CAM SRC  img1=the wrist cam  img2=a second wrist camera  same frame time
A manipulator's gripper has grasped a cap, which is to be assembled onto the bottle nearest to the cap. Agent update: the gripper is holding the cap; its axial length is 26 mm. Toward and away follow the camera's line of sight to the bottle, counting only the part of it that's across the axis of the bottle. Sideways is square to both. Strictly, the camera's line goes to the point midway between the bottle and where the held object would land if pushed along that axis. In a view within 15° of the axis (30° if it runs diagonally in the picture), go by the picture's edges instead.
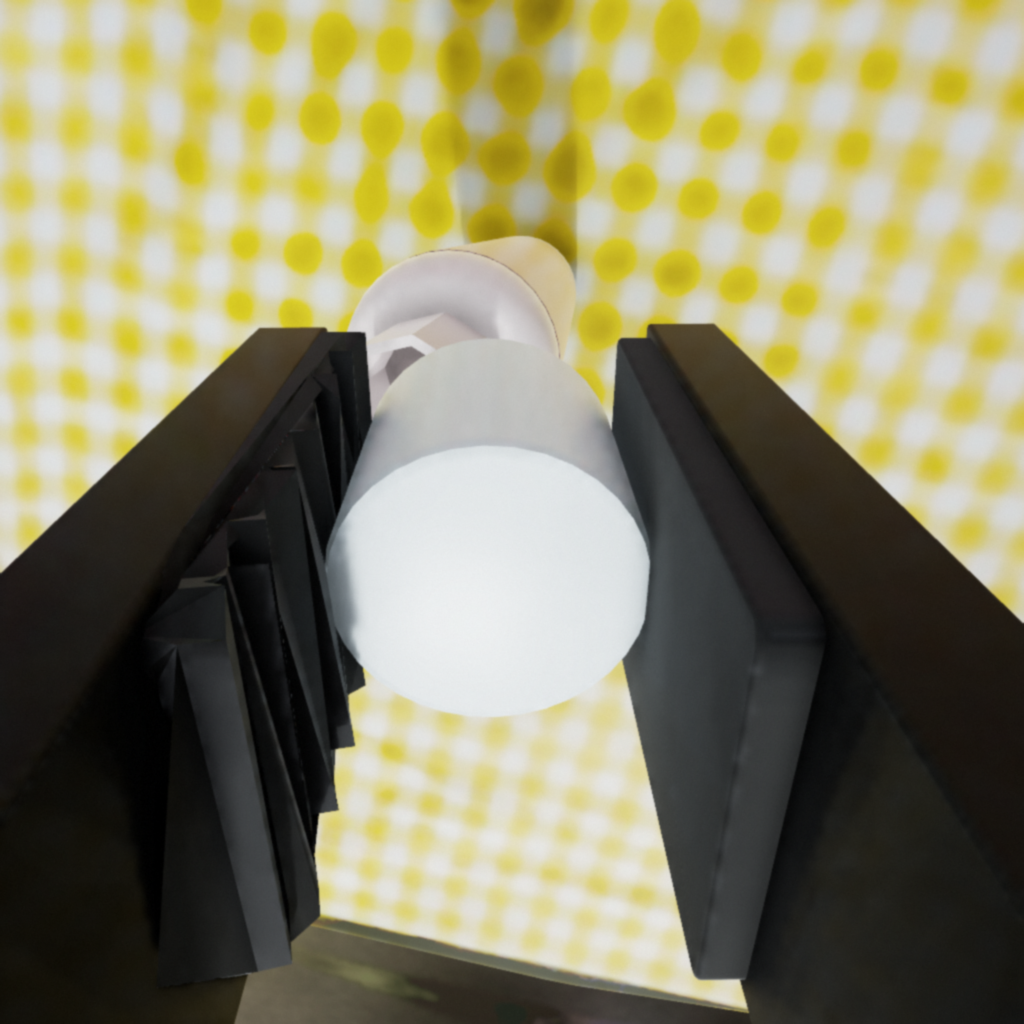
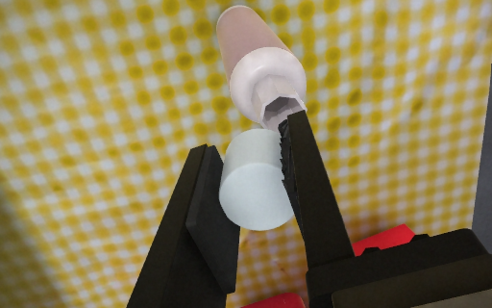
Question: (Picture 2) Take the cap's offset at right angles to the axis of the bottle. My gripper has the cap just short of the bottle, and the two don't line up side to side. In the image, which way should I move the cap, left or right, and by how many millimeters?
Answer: Right, 14.9 mm
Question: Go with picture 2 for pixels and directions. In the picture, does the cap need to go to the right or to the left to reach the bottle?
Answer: It needs to go to the right.
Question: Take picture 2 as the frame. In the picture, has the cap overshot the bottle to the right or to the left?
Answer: It has overshot to the left.
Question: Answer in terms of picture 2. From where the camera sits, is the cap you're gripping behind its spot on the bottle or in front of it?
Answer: Behind
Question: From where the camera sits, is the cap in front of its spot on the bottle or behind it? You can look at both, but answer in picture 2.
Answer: behind
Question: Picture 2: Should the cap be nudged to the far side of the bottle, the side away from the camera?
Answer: No
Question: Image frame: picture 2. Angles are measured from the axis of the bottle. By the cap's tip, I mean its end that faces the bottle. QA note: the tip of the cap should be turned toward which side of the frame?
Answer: Left
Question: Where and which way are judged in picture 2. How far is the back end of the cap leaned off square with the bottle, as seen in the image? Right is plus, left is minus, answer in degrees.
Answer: -8°
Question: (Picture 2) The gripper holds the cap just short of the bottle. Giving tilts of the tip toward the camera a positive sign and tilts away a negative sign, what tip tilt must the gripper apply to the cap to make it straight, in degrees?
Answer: +7°
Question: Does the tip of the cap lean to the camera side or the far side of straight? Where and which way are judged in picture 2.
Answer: It leans to the far side, by 7°.
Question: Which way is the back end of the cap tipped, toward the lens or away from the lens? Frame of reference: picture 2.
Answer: Toward the lens
